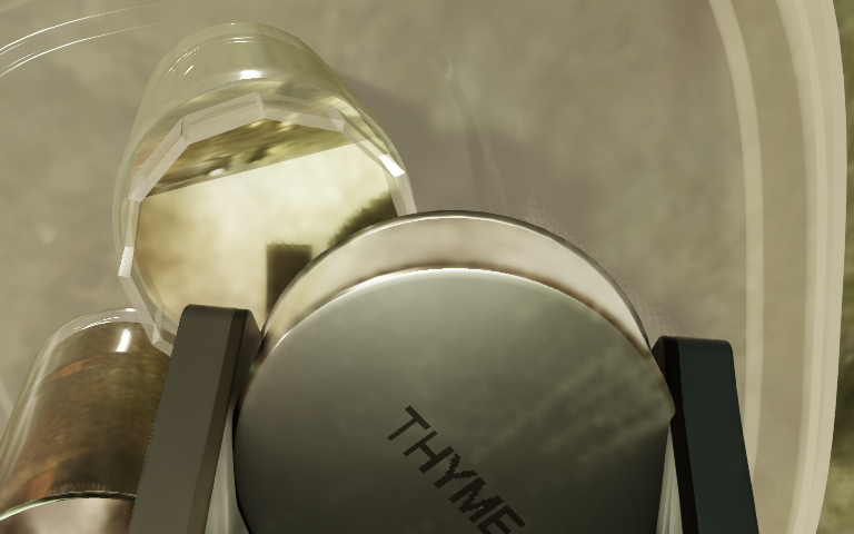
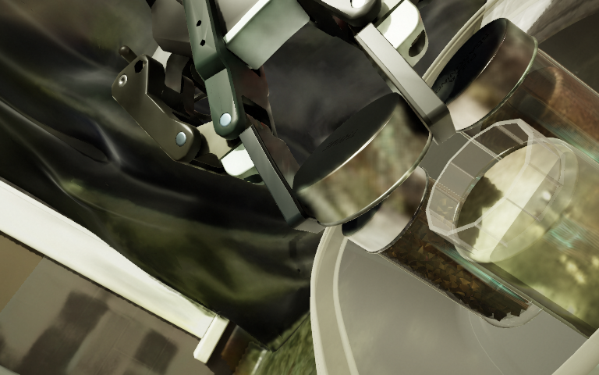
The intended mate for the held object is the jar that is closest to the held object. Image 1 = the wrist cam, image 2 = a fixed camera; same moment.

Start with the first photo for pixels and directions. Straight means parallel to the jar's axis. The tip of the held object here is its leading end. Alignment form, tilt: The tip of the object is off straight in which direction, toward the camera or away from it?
The tip is off straight by 6° away from the camera.
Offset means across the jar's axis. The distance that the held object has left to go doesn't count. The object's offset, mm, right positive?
12.6 mm
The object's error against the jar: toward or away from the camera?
Away
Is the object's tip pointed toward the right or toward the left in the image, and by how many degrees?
Toward the right, 14°
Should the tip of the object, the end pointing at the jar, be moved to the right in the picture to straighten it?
No
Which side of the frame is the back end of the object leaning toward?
Left
